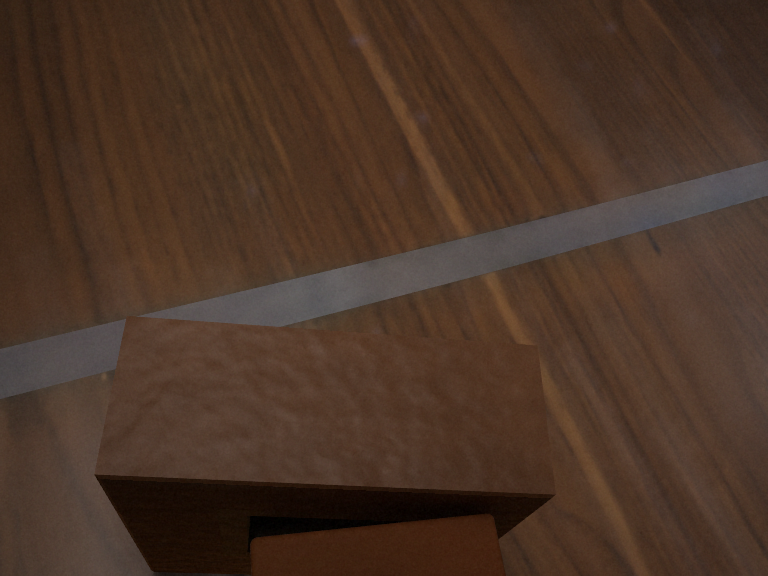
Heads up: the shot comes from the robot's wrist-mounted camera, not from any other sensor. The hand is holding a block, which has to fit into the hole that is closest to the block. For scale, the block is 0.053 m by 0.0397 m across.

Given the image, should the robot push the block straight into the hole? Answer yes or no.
No. Swing the block's back end 8 degrees left, pivoting on its leading end. Move the block 3 mm left and 18 mm away from the camera. Then slide it straight in.
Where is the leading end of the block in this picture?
(364, 546)
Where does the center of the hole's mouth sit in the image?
(353, 539)
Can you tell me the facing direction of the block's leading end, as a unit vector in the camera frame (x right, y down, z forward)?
[-0.14, -0.85, 0.52]
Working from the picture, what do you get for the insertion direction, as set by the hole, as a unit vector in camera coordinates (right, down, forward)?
[0.00, -0.86, 0.52]
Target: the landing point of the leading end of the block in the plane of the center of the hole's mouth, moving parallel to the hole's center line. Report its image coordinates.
(364, 523)
